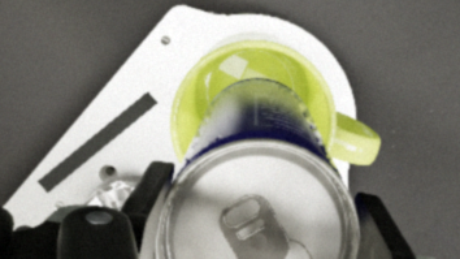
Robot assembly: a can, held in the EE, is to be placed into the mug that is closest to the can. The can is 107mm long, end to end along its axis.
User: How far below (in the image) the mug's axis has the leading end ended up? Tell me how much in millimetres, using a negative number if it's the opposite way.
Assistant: -3.8

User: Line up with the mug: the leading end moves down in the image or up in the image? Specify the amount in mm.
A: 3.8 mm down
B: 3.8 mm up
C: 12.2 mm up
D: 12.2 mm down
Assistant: A

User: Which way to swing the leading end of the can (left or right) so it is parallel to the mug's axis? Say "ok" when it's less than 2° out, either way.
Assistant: ok
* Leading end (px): (257, 133)
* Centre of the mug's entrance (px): (254, 124)
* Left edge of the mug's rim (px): (175, 125)
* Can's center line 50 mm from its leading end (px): (257, 169)
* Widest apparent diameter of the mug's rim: 156 px
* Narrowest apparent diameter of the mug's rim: 150 px
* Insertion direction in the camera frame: [-0.09, -0.05, 1.00]

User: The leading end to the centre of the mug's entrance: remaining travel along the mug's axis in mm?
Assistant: Unclear from nearly end-on: about 16 to 44 mm. A look from the side would help.
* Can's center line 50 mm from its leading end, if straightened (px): (260, 169)
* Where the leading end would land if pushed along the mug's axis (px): (255, 116)
